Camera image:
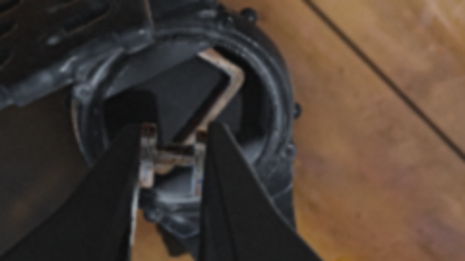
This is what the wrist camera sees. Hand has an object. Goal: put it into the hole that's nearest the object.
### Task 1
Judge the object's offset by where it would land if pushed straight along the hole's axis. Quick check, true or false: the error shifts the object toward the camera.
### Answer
False

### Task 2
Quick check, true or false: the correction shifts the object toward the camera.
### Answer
True

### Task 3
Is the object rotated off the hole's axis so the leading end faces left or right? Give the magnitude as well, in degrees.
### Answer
7° right

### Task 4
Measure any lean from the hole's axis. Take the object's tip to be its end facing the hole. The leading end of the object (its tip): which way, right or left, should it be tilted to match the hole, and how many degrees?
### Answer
Left, 7°

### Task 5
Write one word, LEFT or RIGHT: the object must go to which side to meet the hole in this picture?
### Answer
RIGHT

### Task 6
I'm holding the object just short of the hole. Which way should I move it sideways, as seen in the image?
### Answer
Right.
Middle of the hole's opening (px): [187, 123]
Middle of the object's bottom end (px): [174, 154]
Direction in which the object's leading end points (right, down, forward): [0.05, -0.32, 0.95]
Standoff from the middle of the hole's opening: 0.007 m
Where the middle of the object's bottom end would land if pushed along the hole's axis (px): [172, 136]
